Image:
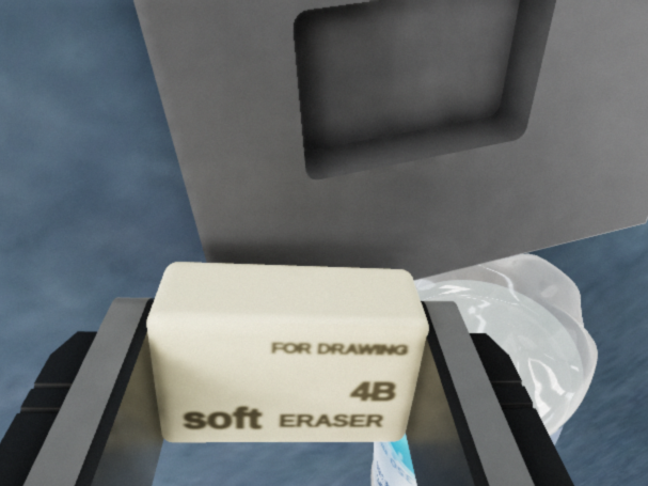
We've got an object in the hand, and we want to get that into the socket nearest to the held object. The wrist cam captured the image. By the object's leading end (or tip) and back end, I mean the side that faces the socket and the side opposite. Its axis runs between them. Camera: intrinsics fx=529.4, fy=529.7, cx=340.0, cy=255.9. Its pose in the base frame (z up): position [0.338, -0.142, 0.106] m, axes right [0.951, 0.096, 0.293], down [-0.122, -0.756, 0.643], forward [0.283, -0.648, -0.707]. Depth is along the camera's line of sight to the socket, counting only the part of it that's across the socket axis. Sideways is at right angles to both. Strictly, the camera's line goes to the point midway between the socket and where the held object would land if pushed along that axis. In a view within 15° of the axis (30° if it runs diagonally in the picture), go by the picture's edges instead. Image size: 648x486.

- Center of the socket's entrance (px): (426, 85)
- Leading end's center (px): (289, 322)
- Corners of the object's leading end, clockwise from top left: (166, 256), (411, 265), (390, 377), (178, 375)
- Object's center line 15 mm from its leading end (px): (288, 385)
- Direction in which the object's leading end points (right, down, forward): [-0.08, -0.53, 0.84]
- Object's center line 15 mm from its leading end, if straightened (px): (311, 393)
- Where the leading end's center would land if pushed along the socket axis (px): (274, 275)
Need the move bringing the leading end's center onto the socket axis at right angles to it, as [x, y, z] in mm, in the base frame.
[23.9, 37.1, 0.0]
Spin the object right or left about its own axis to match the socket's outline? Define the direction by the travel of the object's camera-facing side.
Left
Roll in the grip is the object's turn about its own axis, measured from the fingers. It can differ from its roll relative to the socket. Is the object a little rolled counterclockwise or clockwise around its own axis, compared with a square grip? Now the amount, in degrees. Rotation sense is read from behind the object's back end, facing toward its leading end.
Clockwise, 1°
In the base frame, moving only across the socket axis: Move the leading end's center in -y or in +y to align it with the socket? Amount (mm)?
+y, 37 mm
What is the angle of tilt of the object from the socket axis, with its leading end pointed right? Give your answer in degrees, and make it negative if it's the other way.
7
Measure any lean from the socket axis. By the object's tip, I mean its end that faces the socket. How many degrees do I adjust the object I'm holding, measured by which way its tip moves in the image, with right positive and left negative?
-7°
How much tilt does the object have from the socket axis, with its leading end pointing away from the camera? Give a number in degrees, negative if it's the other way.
14
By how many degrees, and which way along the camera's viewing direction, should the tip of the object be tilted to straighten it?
14° toward the camera
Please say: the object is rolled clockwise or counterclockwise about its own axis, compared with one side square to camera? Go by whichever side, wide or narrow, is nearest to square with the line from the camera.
Clockwise
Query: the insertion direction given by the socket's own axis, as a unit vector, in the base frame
[0.00, 0.00, -1.00]
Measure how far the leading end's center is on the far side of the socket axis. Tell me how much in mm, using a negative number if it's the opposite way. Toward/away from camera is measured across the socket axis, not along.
21
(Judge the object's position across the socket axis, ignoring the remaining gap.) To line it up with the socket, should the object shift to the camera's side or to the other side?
the camera's side
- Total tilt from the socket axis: 16°
